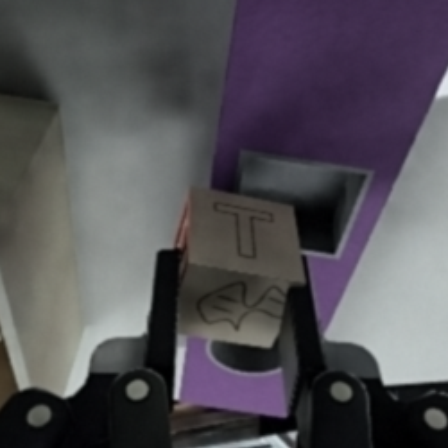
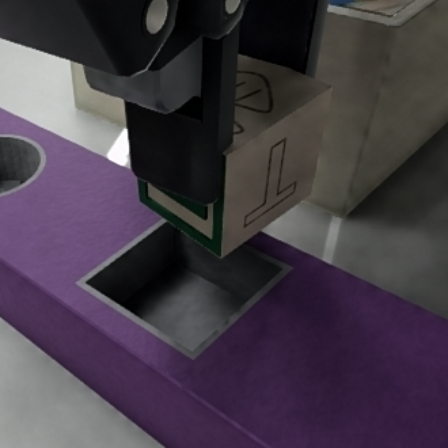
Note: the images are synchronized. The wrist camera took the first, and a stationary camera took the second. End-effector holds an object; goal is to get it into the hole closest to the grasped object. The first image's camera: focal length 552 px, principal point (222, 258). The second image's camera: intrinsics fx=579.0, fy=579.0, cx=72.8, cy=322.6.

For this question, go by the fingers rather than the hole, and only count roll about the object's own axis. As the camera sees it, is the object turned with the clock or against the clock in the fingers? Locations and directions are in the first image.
with
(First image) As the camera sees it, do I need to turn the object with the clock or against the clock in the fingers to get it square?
against
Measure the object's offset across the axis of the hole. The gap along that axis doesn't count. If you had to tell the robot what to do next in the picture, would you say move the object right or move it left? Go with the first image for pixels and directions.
I'd say move it right.
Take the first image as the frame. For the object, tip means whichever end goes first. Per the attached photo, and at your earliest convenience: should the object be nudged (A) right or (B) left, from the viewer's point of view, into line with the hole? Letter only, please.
A
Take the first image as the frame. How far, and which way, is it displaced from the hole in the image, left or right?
19.1 mm left
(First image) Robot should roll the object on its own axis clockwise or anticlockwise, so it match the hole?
anticlockwise
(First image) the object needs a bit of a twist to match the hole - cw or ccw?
ccw
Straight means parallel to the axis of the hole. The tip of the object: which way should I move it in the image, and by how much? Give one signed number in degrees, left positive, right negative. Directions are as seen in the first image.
-6°
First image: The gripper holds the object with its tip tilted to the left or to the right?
The tip is tilted to the left.
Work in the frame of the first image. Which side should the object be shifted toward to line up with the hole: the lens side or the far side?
the lens side
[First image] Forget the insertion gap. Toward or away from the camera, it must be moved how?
Toward the camera
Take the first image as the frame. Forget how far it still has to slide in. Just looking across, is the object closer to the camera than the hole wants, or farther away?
farther away
